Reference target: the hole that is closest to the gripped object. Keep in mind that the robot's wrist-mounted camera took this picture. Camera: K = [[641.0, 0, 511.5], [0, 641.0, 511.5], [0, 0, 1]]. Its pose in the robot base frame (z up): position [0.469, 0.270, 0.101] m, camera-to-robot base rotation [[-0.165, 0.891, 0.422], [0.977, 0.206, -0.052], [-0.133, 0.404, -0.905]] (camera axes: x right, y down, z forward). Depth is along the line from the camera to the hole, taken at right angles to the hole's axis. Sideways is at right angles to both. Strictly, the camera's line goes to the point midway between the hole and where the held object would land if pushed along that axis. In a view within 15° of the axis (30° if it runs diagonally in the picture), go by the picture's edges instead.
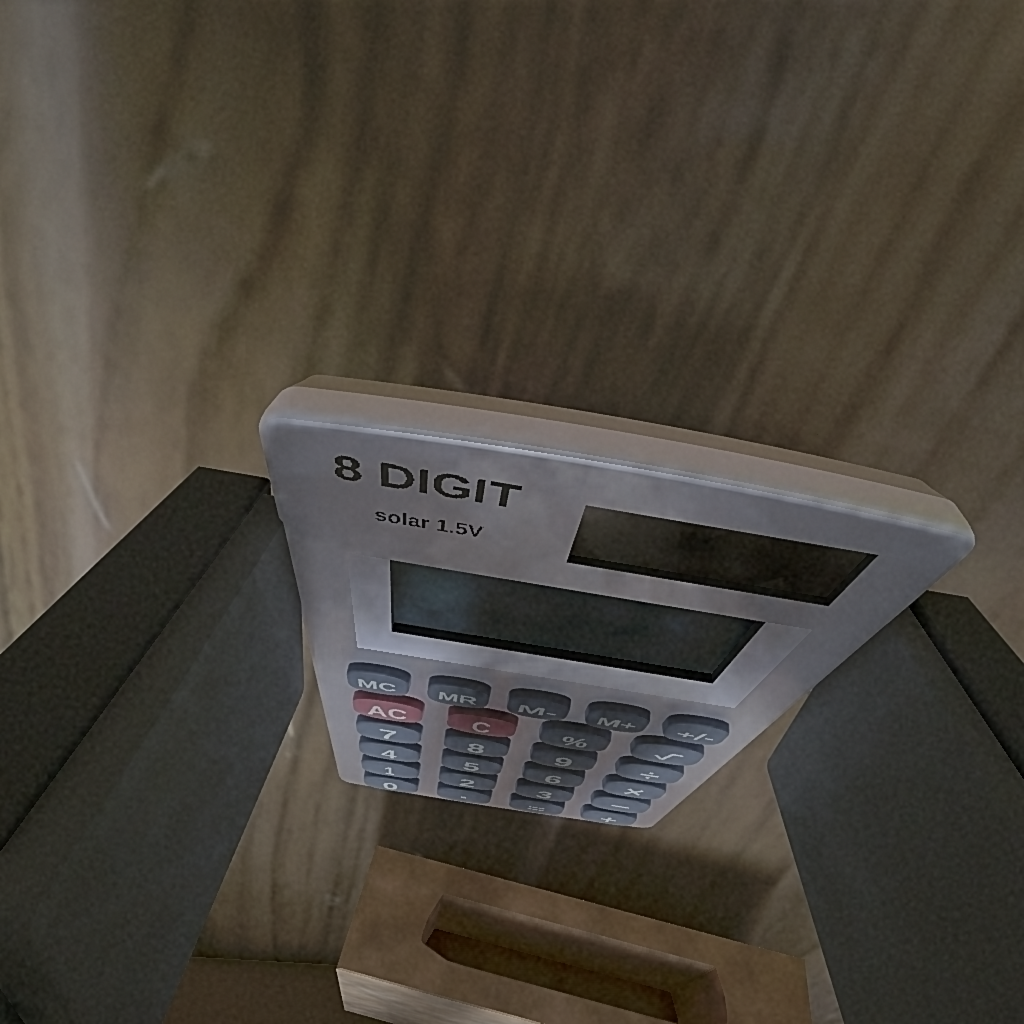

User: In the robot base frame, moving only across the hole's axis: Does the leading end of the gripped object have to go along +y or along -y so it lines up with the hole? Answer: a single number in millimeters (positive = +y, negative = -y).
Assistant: 21.3
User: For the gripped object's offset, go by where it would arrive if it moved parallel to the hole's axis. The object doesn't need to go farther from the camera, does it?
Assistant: No, it doesn't.
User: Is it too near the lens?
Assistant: No
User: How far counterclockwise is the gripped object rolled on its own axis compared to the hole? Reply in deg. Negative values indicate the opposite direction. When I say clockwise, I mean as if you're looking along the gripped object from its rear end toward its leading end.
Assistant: 6
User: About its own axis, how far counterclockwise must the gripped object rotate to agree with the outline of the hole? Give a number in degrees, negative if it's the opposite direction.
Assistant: -6
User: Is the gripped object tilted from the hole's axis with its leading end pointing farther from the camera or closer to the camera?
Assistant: farther
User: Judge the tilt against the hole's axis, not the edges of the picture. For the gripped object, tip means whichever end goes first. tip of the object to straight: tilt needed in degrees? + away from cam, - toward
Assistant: -5°
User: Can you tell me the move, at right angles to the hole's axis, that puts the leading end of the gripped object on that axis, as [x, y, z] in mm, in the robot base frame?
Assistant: [6.2, 21.3, 15.9]
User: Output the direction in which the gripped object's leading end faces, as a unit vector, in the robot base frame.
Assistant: [0.91, -0.04, -0.42]
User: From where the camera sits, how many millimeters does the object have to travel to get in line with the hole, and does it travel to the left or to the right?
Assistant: 26.2 mm, to the right
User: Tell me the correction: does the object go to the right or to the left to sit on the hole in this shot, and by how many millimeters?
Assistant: To the right, 26.2 millimeters
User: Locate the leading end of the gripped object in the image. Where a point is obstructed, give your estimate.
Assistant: [497, 789]
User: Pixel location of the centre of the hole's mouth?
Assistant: [574, 961]
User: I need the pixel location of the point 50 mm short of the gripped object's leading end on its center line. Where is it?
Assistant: [546, 662]
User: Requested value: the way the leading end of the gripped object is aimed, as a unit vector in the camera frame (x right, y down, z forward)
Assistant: [-0.13, 0.63, 0.76]
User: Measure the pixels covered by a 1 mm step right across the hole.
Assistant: 6.0
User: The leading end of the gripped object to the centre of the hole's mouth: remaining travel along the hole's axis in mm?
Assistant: 23.6 mm
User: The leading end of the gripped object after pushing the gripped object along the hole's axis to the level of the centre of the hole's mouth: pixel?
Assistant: [482, 836]
